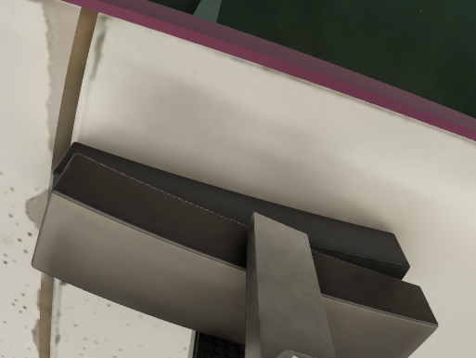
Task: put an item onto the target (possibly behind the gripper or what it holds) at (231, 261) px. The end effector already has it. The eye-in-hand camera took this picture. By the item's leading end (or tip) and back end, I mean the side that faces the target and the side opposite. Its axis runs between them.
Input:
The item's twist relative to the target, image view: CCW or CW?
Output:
CW

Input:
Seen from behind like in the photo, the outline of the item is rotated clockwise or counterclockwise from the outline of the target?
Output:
clockwise

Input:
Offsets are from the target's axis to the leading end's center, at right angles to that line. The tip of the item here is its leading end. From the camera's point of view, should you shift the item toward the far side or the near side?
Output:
The far side

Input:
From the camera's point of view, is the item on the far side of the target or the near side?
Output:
The near side

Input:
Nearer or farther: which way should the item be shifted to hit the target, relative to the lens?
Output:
Farther

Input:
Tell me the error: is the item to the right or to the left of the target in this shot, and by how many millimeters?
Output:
To the right, 6.2 millimeters

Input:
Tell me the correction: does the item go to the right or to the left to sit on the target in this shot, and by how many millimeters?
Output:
To the left, 6.2 millimeters

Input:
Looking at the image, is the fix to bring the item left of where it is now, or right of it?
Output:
The fix is to bring it left.
